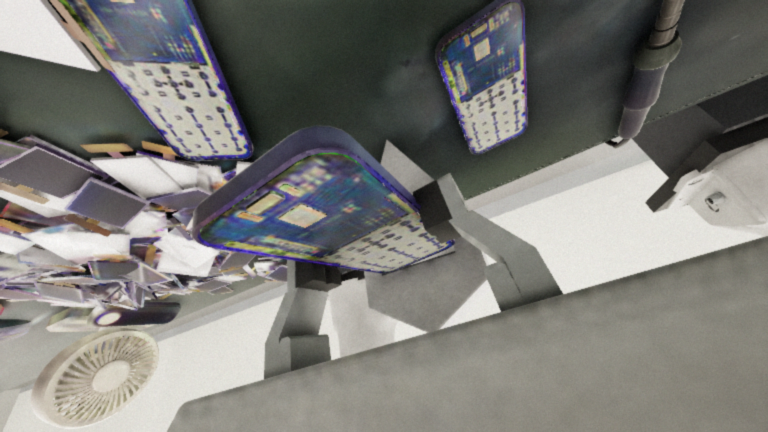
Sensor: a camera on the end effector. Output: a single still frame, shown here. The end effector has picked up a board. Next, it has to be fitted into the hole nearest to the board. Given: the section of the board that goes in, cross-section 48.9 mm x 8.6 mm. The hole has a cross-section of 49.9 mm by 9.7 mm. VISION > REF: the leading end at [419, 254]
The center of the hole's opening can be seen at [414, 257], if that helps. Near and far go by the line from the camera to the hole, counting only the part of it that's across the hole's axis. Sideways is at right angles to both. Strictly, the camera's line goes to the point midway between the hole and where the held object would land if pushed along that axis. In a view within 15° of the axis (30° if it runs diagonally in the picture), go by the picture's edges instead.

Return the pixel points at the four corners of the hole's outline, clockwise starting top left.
[379, 261], [450, 237], [455, 252], [381, 275]
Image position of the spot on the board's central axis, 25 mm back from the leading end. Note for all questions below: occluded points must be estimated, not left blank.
[403, 247]
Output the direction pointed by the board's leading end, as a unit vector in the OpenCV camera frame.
[0.46, 0.28, 0.84]
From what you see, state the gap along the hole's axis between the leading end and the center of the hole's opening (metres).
0.002
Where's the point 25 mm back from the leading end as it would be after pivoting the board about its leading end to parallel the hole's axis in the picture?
[402, 244]
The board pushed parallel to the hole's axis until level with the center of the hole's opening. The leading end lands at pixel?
[420, 255]
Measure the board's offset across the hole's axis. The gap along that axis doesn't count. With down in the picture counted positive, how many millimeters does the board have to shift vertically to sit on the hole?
3 mm
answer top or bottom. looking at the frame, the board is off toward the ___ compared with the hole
top
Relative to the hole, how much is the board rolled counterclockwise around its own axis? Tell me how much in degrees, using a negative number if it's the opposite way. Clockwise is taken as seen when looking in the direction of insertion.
5
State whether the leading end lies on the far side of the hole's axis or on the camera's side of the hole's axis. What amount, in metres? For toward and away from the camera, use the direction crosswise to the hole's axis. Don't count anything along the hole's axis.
0.002 m to the camera's side
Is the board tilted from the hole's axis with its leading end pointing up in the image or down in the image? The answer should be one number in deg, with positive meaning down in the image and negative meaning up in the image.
-3
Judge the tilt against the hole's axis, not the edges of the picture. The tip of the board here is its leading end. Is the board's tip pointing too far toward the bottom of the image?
No
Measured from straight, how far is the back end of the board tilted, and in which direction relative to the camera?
3°, toward the camera
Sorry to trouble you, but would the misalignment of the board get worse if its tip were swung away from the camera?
Yes
